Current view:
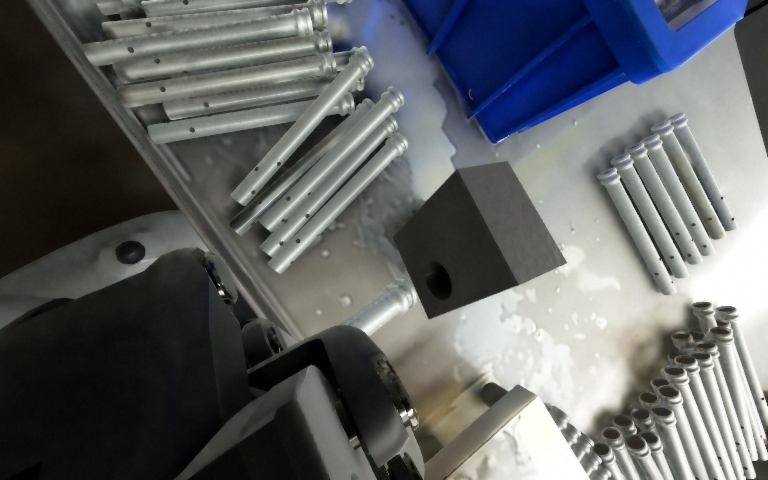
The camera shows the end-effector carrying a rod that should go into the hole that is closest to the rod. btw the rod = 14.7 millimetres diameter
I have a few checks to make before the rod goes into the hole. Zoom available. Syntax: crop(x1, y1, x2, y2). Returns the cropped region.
crop(330, 220, 480, 370)
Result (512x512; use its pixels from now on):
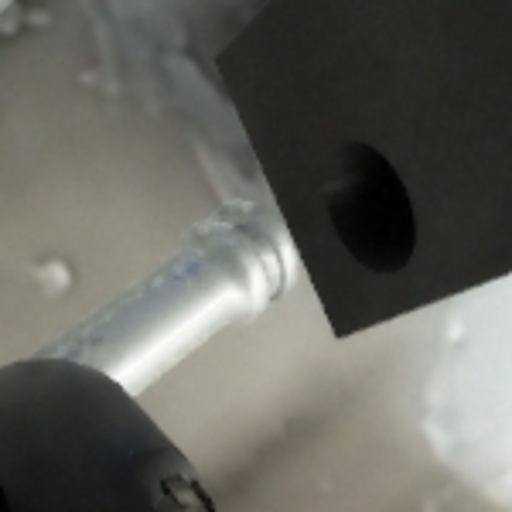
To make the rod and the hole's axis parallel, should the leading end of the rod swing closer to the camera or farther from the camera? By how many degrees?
6° closer
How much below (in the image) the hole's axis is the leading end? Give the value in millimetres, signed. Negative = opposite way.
-0.4
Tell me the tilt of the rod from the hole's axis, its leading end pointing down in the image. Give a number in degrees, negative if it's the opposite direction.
-13
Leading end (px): (260, 244)
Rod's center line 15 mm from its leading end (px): (183, 301)
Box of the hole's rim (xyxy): [323, 140, 415, 273]
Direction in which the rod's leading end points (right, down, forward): [0.70, -0.39, 0.60]
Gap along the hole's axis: 18.8 mm
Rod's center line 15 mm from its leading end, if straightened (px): (166, 279)
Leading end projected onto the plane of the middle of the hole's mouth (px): (365, 204)
